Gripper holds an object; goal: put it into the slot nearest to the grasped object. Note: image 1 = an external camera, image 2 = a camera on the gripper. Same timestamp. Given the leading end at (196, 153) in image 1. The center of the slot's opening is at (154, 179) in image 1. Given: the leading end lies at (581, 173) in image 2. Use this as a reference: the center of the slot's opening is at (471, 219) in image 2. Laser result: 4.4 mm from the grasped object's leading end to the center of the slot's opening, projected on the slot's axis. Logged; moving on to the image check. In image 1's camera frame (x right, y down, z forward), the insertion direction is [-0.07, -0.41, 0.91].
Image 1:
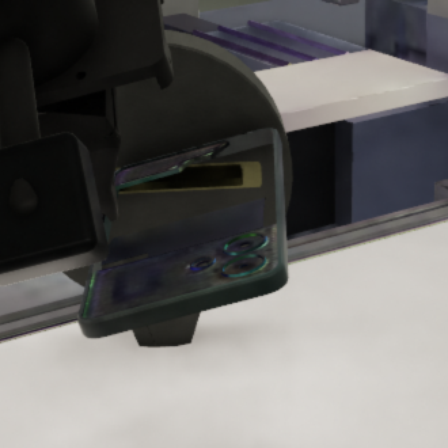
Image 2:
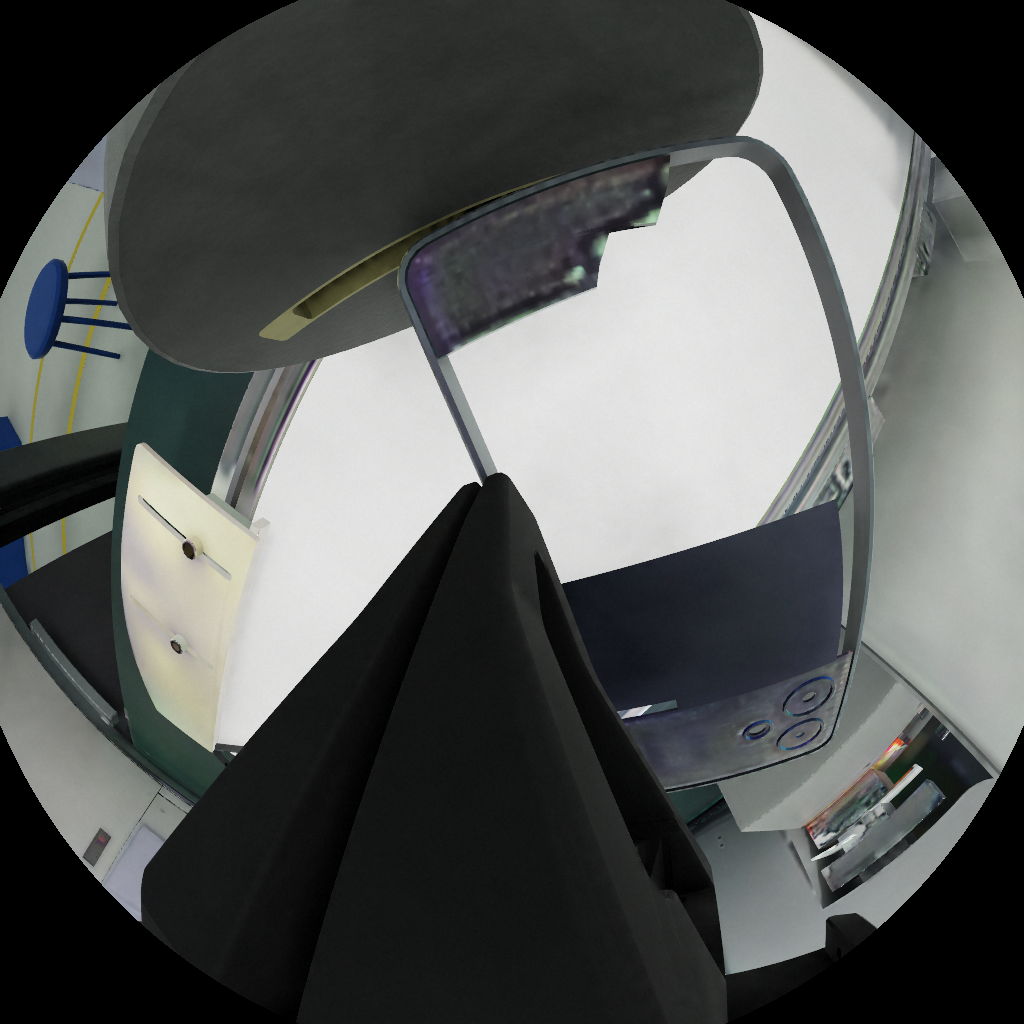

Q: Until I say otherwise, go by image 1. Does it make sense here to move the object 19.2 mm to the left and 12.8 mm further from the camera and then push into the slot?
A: Not yet. Tilt the object's back end 3 deg to the right, pivoting on its leading end. Roll it 14 deg clockwise, as seen from its back end. Then make that move, and push it straight in.
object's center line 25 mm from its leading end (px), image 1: (194, 171)
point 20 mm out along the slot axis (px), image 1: (154, 193)
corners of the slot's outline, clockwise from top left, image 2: (288, 311), (650, 156), (635, 178), (311, 319)
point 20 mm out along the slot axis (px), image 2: (516, 300)
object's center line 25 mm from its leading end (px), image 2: (641, 294)
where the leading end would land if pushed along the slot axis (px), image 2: (569, 155)
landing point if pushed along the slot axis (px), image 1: (196, 150)

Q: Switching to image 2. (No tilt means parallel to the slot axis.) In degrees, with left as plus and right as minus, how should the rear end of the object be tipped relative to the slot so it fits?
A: -3°

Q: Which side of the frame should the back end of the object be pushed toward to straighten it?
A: Right
